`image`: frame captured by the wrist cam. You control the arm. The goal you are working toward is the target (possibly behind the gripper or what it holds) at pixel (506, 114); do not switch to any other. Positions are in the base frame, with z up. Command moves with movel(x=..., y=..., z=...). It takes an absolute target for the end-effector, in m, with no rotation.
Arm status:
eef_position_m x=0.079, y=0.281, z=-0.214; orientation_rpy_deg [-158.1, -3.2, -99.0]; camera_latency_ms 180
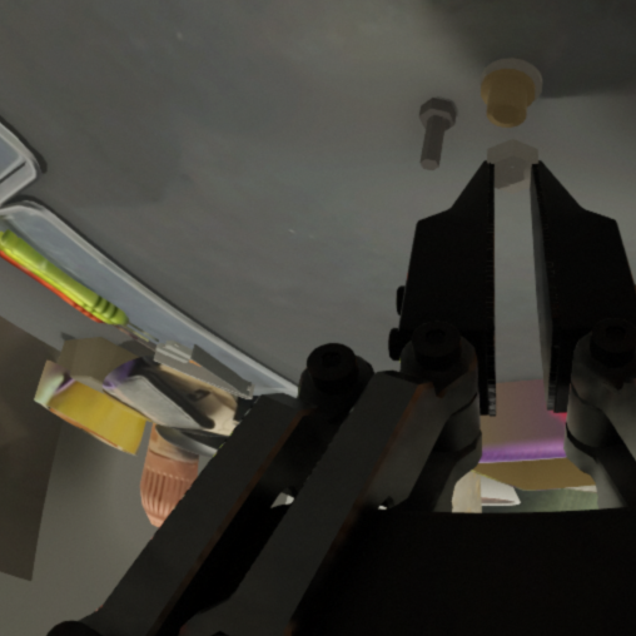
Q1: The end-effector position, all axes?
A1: x=0.079, y=0.281, z=-0.214
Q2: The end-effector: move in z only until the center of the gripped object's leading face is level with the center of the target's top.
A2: movel(x=0.079, y=0.281, z=-0.229)
